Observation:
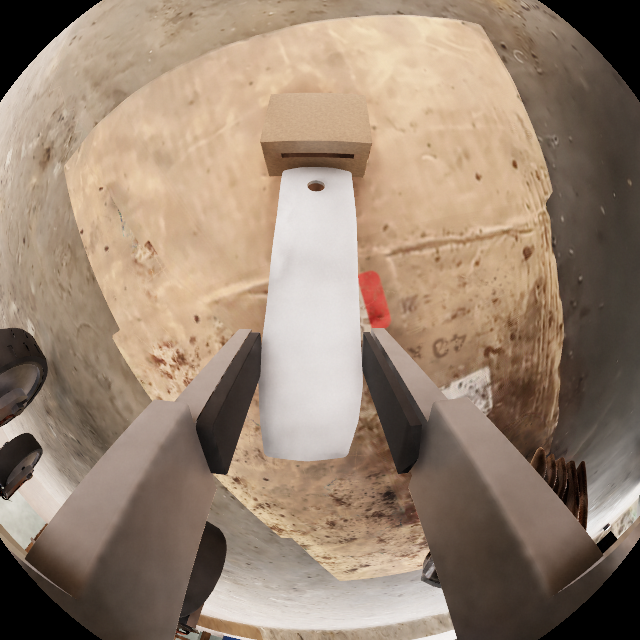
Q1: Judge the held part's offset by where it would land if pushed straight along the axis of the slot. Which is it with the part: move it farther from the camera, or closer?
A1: Move it closer to the camera, 6.8 mm.
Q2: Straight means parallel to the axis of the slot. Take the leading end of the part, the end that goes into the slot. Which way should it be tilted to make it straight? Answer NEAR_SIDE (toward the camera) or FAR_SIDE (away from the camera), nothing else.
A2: NEAR_SIDE
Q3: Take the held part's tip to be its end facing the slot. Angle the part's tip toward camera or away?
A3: toward
